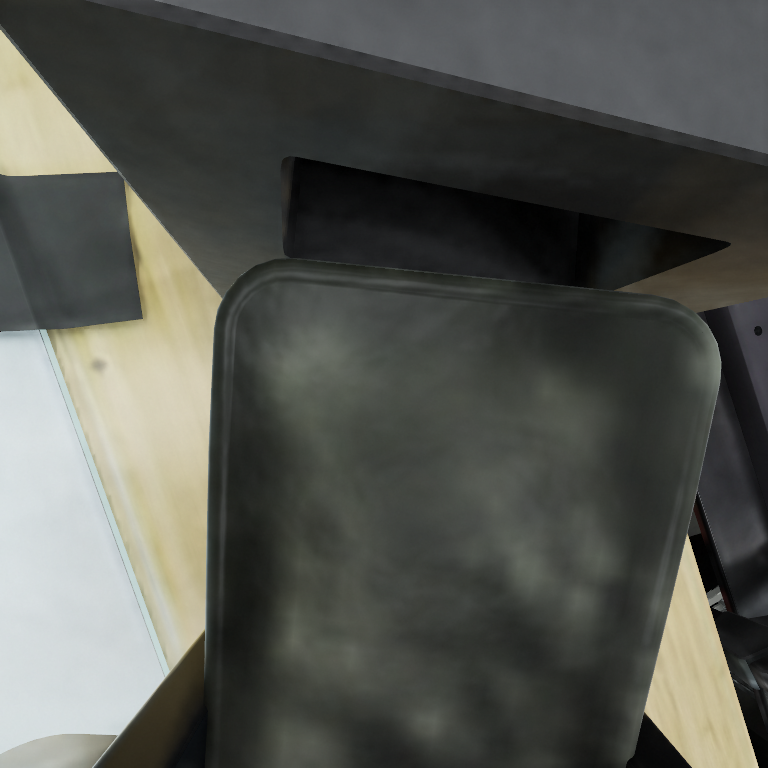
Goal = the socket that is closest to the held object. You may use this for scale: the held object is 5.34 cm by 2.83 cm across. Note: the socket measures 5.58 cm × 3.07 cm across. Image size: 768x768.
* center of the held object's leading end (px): (455, 282)
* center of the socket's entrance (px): (476, 252)
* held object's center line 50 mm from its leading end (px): (412, 634)
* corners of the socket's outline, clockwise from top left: (270, 151), (744, 245), (578, 302), (285, 258)
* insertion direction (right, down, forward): [0.09, -0.99, 0.05]
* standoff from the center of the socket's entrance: 6.4 mm
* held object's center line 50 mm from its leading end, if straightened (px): (422, 676)
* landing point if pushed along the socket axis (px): (459, 235)
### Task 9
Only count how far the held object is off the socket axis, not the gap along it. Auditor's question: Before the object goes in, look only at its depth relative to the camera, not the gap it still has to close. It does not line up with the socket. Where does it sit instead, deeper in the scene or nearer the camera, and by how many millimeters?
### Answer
Nearer the camera, 5.9 mm
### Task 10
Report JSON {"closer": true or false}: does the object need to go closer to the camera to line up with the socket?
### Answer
{"closer": false}
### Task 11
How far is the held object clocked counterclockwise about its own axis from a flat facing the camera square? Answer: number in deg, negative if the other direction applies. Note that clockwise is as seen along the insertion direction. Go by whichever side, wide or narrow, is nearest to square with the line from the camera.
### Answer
-7
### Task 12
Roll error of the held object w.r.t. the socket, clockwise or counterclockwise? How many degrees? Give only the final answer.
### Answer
counterclockwise, 12°
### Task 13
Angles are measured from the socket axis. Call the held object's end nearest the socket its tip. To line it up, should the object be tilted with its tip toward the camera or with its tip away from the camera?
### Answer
Tilt it 9° with its tip away from the camera.
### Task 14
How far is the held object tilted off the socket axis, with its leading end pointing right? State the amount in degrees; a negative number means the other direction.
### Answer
2
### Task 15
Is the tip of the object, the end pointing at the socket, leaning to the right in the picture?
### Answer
Yes
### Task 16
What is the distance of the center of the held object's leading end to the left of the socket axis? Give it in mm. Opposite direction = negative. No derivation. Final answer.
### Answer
2.5
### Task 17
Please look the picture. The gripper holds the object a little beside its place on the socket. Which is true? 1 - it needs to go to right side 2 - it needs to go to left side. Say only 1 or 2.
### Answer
1
